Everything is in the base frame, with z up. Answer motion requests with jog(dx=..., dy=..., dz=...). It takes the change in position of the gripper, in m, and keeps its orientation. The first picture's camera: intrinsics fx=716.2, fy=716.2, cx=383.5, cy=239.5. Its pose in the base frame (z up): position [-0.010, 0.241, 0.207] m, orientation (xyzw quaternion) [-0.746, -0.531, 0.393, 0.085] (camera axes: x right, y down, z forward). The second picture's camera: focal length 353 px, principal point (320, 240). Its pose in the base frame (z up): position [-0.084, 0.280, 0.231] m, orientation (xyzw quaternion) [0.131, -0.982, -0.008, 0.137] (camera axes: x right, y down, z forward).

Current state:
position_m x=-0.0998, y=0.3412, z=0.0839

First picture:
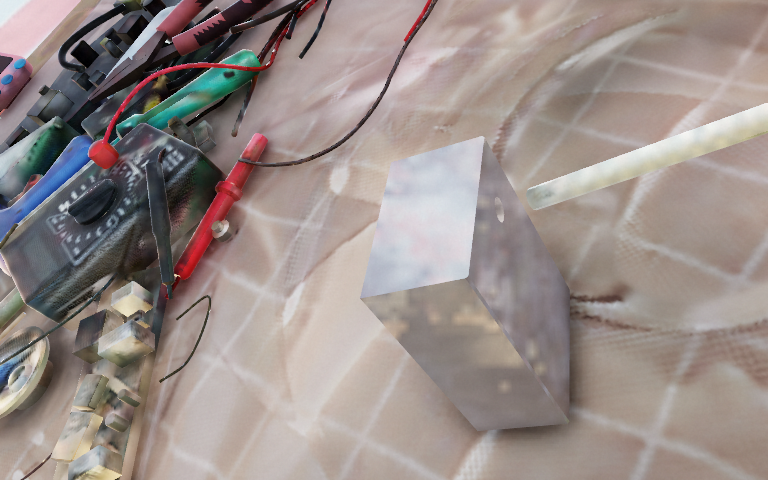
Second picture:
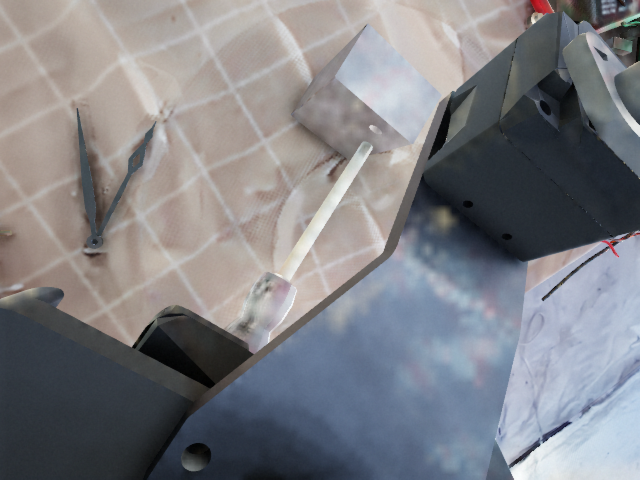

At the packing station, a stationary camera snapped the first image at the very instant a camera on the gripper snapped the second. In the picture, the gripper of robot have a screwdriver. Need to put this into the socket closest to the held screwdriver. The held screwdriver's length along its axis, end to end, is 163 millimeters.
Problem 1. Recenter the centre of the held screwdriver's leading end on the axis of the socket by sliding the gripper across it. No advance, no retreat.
jog(dx=0.0004, dy=-0.0001, dz=-0.0004)
